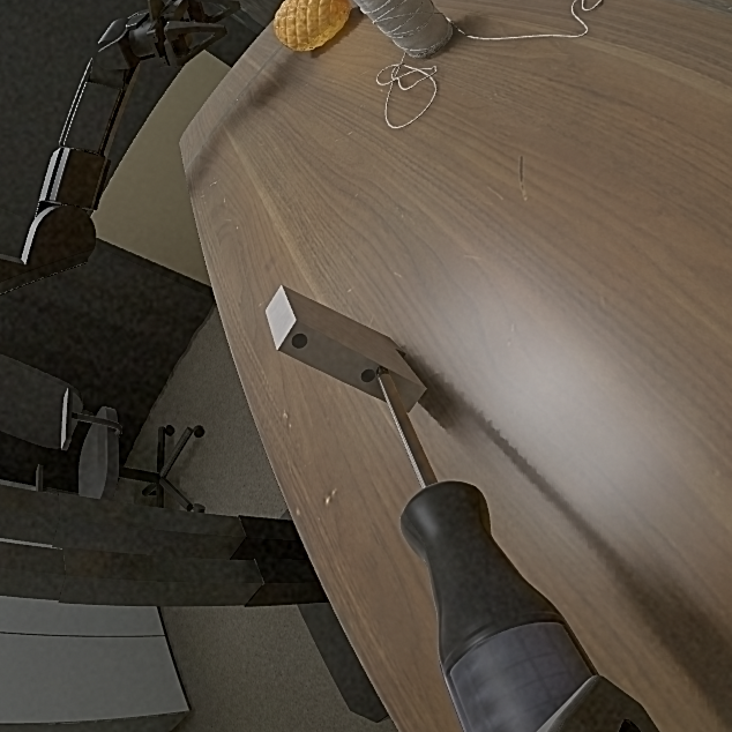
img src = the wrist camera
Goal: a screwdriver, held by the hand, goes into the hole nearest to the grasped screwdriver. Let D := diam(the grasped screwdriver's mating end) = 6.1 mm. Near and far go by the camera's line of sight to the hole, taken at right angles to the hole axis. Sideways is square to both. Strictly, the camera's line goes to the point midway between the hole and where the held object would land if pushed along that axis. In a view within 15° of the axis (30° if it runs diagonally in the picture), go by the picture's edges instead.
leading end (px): [379, 366]
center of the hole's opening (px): [368, 375]
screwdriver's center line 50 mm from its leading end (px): [401, 419]
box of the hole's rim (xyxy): [360, 368, 375, 382]
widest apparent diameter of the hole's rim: 15 px
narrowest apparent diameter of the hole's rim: 12 px
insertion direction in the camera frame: [-0.45, -0.51, 0.73]
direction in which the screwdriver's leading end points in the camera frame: [-0.33, -0.50, 0.80]
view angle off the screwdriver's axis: 27 degrees
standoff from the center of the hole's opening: 0.4 mm
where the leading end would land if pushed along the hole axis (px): [379, 366]

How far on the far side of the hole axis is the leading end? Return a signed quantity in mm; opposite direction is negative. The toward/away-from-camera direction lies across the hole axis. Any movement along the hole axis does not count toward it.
-0.9

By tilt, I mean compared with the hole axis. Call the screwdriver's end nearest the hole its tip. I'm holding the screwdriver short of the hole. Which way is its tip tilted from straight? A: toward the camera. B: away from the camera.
B

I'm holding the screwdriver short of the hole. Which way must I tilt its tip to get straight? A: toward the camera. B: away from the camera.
A
